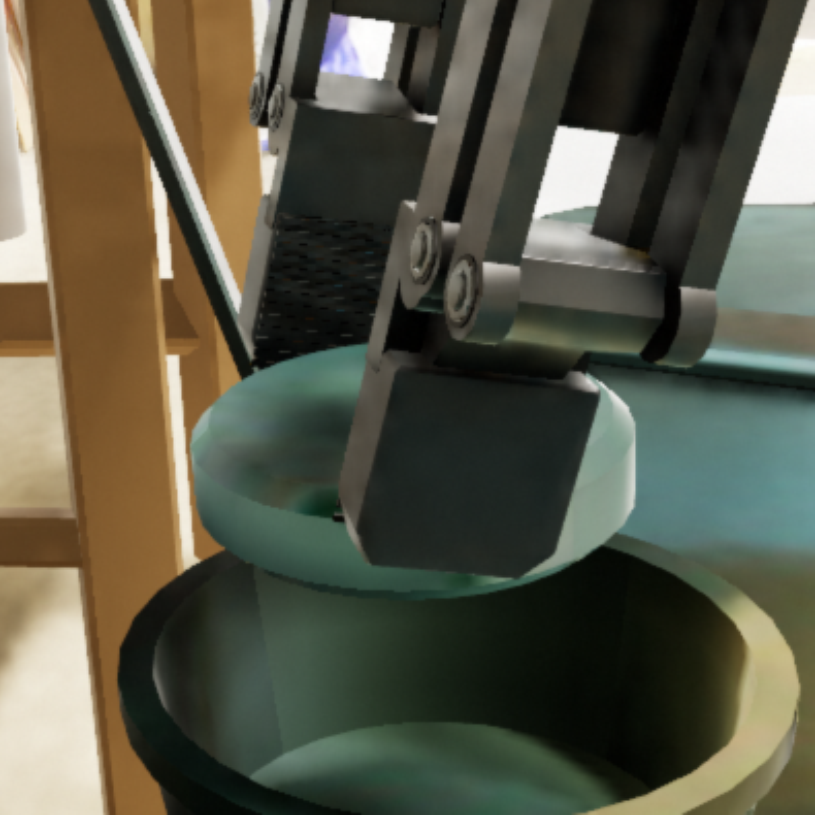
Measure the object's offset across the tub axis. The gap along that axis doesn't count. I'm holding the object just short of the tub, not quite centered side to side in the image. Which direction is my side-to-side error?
Leftward.

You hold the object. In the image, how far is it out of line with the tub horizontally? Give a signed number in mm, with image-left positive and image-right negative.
+2.9 mm

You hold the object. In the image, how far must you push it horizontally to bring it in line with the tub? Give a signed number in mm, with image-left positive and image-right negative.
-2.9 mm

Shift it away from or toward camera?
Away
